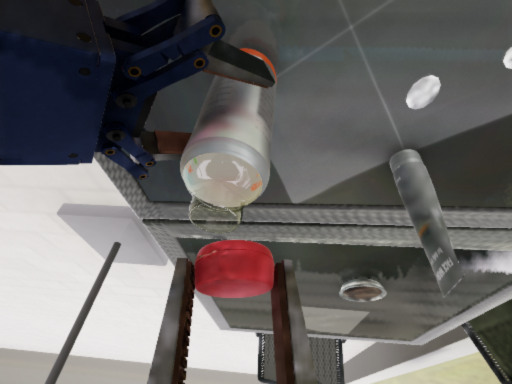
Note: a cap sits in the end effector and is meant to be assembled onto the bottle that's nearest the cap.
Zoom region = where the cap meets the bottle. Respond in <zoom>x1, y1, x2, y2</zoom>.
<zoom>160, 150, 350, 340</zoom>
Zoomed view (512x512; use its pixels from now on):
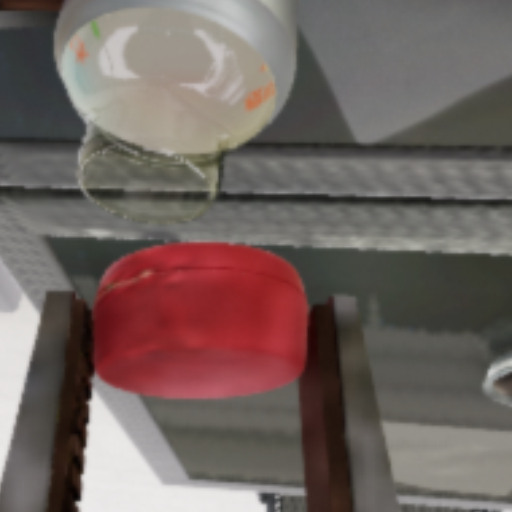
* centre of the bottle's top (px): (146, 188)
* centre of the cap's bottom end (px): (202, 279)
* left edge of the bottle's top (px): (76, 175)
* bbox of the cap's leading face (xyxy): [102, 238, 299, 311]
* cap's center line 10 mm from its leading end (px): (201, 331)
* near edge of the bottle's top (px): (151, 147)
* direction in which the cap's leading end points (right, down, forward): [-0.03, -0.82, 0.57]
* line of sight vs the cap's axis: 69 deg
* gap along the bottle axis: 21.3 mm
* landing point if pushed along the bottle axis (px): (216, 186)
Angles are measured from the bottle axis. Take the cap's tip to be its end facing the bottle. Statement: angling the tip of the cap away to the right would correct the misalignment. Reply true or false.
true
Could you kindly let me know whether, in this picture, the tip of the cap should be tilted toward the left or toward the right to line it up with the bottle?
The tip should be tilted toward the right.
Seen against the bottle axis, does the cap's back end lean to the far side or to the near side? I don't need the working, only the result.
far side
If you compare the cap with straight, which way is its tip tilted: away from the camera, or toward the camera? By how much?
Toward the camera, 4 degrees
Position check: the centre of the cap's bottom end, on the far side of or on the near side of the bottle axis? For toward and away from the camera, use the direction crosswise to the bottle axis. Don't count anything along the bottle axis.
near side
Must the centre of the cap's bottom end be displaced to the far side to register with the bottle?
yes
